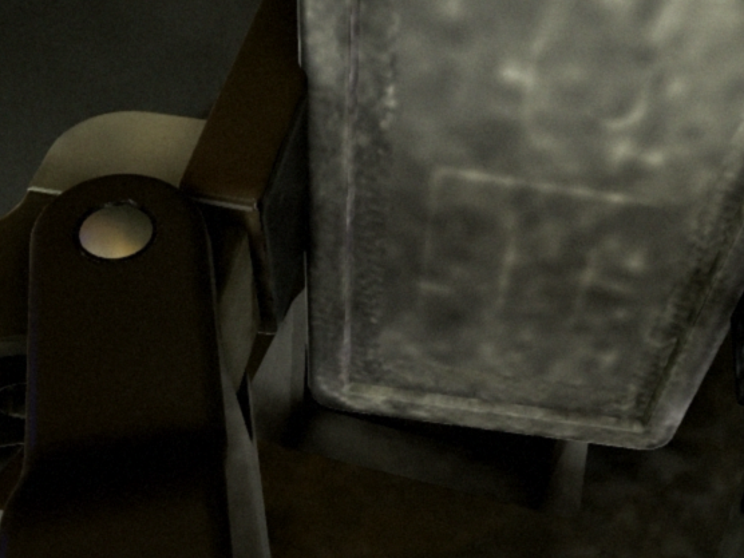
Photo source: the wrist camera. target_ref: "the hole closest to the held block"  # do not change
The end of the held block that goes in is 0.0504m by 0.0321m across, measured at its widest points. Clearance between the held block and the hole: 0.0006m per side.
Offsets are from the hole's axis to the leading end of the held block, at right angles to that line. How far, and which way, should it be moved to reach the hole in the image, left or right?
8 mm left
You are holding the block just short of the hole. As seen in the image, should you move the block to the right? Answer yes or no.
No
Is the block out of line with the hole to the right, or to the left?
right
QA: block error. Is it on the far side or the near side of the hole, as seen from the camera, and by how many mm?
Far side, 3 mm
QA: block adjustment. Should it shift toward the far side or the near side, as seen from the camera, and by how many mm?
Near side, 3 mm
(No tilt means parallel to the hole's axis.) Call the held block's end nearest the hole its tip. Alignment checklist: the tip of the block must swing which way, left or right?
left
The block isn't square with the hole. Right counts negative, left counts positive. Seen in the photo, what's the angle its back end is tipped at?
3.3°
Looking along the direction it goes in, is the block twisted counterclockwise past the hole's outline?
Yes.
